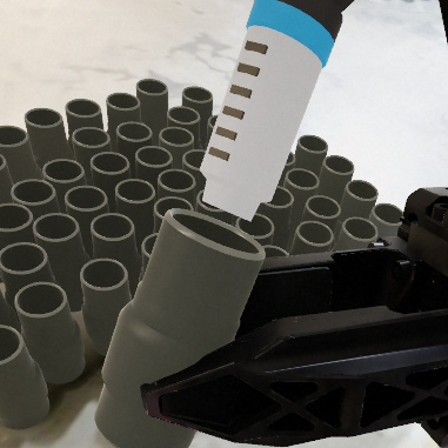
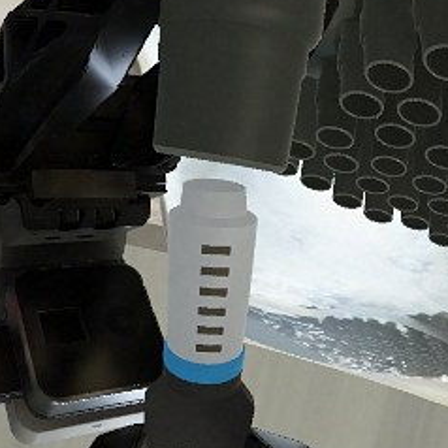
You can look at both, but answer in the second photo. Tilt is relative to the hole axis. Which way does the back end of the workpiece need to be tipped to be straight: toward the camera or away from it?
The back end needs to be tipped toward the camera.
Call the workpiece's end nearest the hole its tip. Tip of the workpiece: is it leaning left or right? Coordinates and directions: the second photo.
Left.
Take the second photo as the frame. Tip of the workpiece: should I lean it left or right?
Right.
